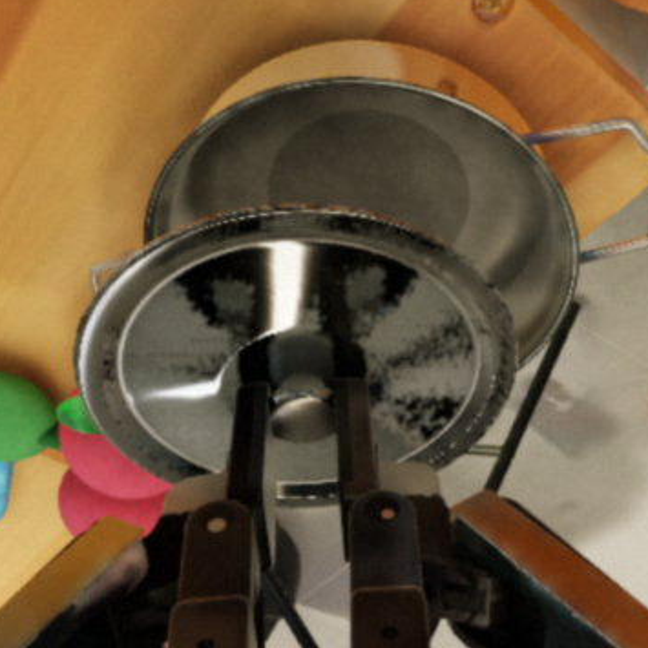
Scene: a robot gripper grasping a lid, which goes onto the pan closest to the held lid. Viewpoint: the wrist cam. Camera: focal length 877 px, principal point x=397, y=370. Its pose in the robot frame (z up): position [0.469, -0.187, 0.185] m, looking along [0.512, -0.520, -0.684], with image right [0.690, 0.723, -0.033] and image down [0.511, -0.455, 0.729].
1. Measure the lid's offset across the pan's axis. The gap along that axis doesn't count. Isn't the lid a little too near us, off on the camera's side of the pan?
No

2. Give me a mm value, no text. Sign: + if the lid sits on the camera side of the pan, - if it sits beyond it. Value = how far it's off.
-16.4

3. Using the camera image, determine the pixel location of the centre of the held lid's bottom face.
x=302, y=376

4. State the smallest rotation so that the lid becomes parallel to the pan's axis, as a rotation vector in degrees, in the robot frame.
[5, -5, 0]

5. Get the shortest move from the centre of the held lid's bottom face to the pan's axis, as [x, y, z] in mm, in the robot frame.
[-1.7, 19.5, 0.0]

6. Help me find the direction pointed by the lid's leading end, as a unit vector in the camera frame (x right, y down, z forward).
[-0.09, -0.73, 0.68]

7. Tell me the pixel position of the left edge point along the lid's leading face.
x=77, y=370

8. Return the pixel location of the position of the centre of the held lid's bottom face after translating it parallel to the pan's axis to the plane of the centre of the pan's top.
x=310, y=322

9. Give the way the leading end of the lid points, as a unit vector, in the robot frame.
[-0.09, -0.09, -0.99]

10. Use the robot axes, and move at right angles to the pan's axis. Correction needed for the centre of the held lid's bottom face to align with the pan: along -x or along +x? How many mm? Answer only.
-x, 1.7 mm

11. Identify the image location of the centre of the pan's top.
x=361, y=277

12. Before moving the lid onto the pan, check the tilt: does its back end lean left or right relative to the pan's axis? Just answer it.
right
